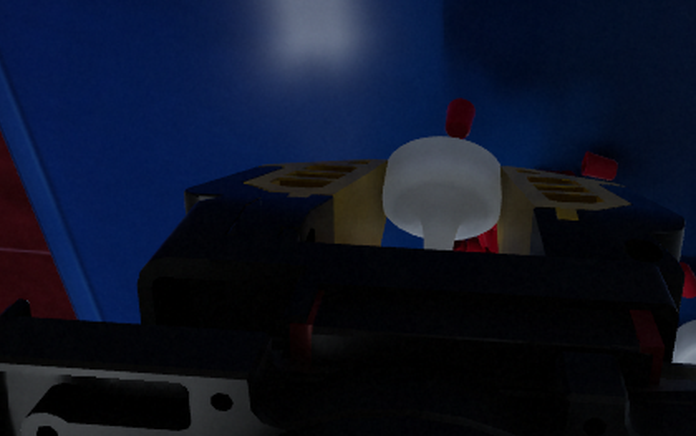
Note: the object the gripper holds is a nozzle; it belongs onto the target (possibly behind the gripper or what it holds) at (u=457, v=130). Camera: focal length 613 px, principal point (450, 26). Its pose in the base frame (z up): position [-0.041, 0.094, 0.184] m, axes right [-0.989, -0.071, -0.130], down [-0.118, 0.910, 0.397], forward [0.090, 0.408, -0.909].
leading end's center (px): (444, 174)
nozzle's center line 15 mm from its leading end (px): (440, 222)
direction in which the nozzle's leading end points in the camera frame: [0.06, -0.65, 0.76]
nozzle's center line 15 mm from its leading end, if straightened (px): (436, 210)
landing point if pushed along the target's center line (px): (448, 157)
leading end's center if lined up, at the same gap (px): (453, 146)

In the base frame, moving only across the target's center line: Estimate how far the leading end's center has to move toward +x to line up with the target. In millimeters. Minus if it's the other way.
-1.9

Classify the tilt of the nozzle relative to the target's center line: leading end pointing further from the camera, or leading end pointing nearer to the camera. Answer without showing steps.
nearer

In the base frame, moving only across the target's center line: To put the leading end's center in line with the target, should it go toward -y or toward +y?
-y

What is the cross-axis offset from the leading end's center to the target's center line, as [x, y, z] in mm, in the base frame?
[-1.9, -9.5, 0.0]

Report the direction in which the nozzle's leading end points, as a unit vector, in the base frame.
[0.09, -0.28, -0.96]

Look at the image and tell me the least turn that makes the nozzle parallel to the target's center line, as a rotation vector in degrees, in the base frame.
[16, 5, 0]

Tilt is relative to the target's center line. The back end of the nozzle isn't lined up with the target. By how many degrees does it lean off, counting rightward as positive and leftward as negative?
+7°

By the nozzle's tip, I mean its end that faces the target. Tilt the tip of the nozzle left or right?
Right

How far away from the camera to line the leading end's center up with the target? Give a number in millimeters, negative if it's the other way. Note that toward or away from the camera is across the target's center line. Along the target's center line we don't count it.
-9.6

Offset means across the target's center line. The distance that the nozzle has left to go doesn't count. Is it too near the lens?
No
